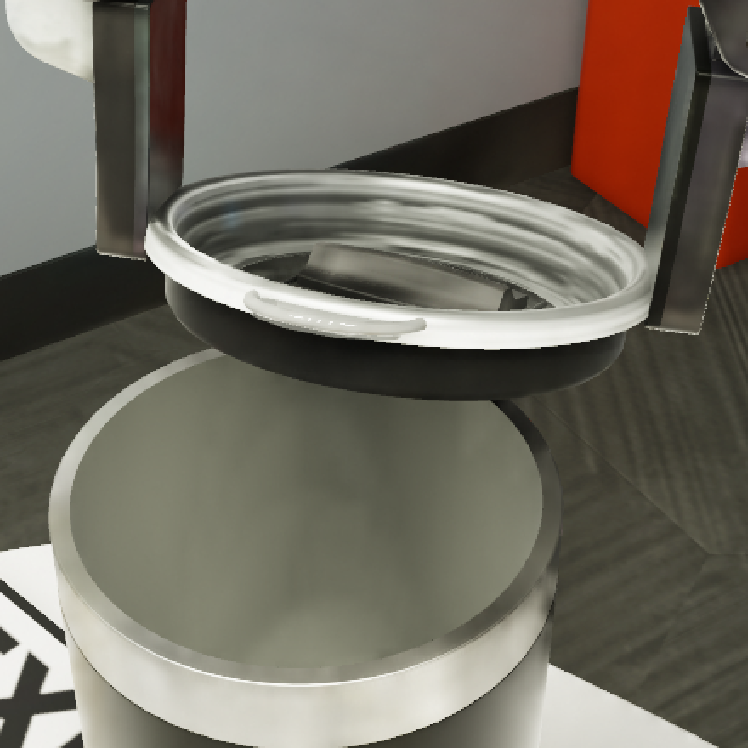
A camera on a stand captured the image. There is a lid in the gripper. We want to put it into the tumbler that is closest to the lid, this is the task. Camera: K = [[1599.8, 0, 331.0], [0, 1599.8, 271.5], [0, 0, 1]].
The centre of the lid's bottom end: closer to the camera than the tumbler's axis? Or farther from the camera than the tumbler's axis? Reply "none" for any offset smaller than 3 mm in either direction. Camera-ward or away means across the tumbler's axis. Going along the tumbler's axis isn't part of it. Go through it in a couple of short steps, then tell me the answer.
Leading end at x=393, y=315, tumbler at x=306, y=486
Gap along the axis ≈ 17.9 mm
Pushed straight in, it lands at x=391, y=414
Its miss has a component of 72.3 px farther from the camera
Scale that way ≈ 4.64 px/mm
Offset = 72.3 / 4.64 = 15.6 mm
=> Farther
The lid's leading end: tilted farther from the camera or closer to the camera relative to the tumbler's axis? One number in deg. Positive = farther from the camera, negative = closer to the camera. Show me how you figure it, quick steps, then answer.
If it were straight, the lid would be seen about 54° from end-on
It's seen about 72° from end-on
Its back end leans 72 - 54 = 18° farther from the camera, so its leading end points closer to the camera
=> -18
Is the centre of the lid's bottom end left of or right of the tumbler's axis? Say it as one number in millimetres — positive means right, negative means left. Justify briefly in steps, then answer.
Leading end at x=393, y=315, tumbler at x=306, y=486
Gap along the axis ≈ 17.9 mm
Pushed straight in, it lands at x=391, y=414
Its miss has a component of 85.8 px right
Scale that way ≈ 7.01 px/mm
Offset = 85.8 / 7.01 = 12.2 mm
=> 12.2
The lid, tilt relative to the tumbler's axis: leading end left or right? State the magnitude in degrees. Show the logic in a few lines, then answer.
Leading end at x=393, y=315
10 mm back along its center line: x=401, y=247
If it were straight, that would be at x=394, y=256
The difference has a component of 8.0 px right
At about 7.27 px/mm, that's 8.0 / 7.27 = 1.1 mm
Its back end leans asin(1.1 / 10) = 6° that way, so its leading end points left
=> Left, 6 deg
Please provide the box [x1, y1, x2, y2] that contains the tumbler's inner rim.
[69, 344, 541, 668]
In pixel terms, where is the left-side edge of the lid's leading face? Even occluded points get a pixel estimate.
x=164, y=293
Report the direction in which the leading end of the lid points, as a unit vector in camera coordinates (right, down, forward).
[-0.10, 0.95, 0.29]
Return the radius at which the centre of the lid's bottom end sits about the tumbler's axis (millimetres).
19.8 mm
